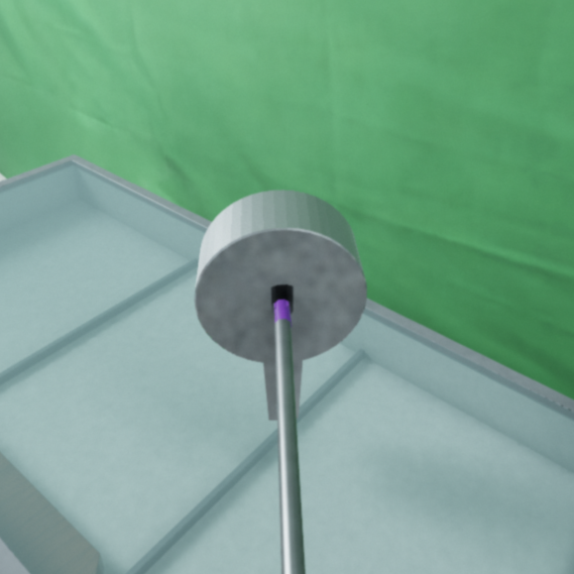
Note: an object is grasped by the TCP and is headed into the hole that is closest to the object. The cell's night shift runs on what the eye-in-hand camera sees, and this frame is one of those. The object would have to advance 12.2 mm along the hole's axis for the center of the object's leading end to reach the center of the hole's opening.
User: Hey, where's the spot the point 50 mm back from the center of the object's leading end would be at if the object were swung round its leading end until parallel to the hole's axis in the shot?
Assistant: (290, 432)
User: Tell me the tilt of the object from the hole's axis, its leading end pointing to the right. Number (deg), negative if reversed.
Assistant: 1
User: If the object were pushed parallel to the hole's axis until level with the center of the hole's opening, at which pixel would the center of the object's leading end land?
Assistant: (281, 289)
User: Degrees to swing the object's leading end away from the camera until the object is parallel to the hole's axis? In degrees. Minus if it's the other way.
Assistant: 0
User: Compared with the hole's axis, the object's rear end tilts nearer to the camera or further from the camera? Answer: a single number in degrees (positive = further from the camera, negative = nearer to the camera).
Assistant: 0
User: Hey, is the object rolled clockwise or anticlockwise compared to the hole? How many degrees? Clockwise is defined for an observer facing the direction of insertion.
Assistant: anticlockwise, 5°
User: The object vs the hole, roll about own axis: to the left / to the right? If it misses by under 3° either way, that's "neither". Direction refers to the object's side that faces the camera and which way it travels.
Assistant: left
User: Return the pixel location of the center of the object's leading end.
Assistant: (282, 311)
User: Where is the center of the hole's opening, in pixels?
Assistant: (282, 301)
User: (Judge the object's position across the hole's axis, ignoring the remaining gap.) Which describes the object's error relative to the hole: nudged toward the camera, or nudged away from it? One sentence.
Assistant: It's nudged toward the camera.
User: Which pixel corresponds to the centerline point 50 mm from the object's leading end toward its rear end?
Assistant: (288, 433)
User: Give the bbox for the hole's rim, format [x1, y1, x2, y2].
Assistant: [271, 284, 293, 317]
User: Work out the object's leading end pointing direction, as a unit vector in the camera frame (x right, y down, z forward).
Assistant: [-0.11, -0.49, 0.86]
